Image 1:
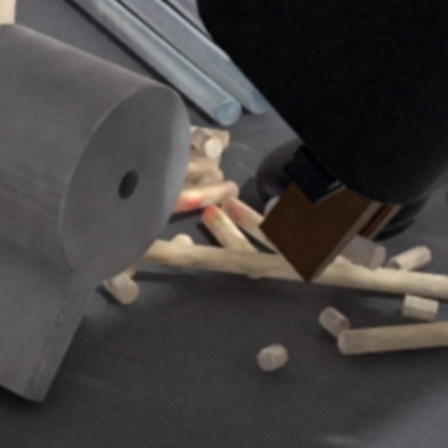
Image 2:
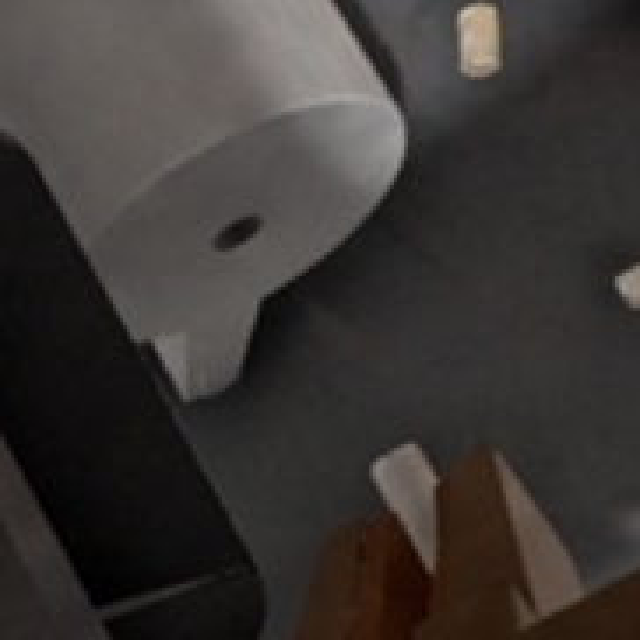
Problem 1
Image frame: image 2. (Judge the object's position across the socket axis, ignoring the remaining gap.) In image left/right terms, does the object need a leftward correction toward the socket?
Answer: Yes
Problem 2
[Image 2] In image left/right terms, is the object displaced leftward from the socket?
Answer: No
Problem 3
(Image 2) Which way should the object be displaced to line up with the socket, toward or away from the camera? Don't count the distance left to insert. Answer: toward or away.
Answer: away
